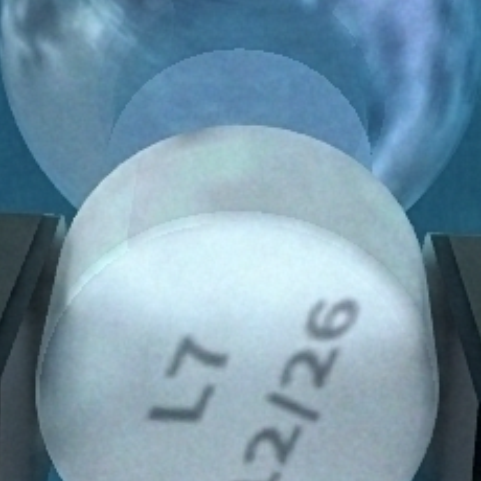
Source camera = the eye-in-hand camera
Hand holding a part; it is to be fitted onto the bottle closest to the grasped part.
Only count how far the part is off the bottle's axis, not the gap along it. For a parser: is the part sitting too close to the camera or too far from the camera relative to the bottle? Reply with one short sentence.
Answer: It is too far from the camera.
